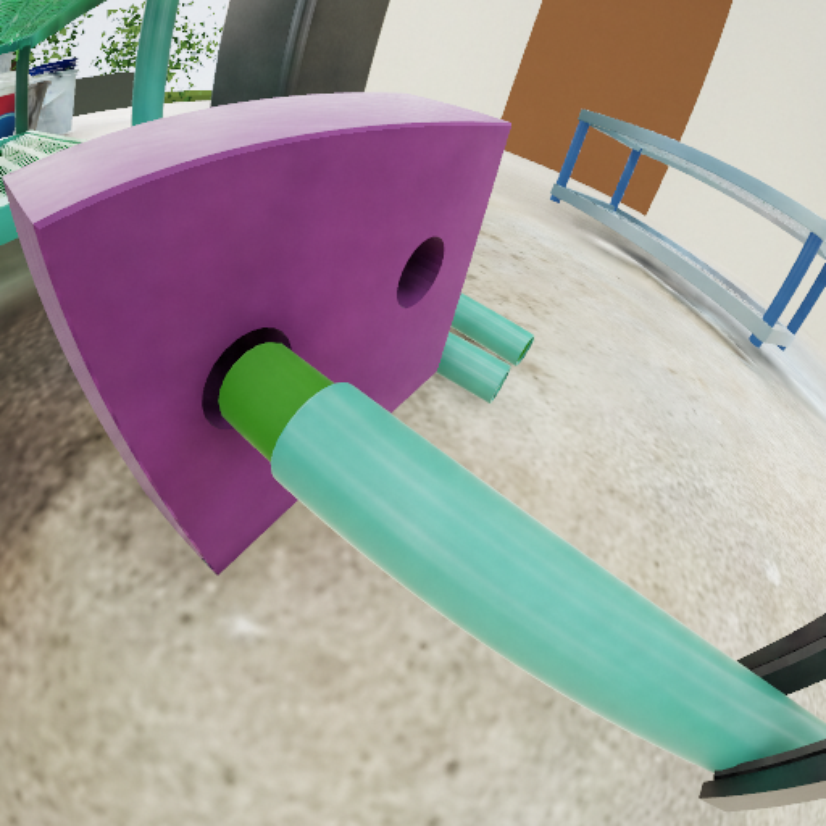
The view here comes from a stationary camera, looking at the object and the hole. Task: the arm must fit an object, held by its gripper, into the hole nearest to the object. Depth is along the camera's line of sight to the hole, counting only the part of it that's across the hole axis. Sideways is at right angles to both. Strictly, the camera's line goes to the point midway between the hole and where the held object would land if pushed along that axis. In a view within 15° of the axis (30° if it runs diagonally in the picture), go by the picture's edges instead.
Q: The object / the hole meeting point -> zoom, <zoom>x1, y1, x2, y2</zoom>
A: <zoom>170, 250, 630, 710</zoom>
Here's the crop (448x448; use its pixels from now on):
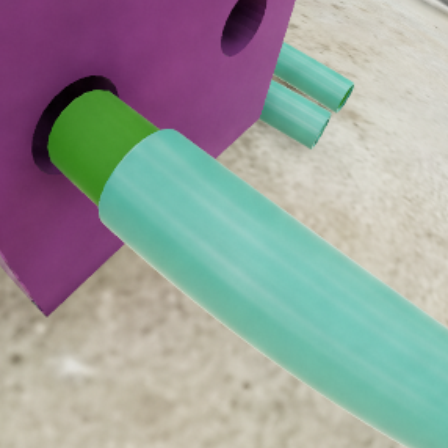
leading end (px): [82, 128]
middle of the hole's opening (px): [77, 127]
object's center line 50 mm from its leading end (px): [270, 279]
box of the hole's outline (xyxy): [31, 75, 118, 174]
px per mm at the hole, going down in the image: 4.5
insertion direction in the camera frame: [-0.80, -0.54, 0.26]
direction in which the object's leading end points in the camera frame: [-0.79, -0.57, 0.23]
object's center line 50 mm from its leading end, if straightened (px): [275, 273]
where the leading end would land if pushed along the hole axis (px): [75, 122]

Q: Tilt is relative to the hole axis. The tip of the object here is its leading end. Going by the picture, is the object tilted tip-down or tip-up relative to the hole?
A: tip-up

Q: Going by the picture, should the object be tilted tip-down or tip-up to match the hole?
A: tip-down

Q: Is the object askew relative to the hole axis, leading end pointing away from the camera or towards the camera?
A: towards

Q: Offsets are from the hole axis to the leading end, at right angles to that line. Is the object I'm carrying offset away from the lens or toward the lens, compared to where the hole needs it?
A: It's offset toward the lens.

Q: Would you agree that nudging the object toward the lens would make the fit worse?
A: Yes

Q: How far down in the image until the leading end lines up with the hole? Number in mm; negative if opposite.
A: 0.4
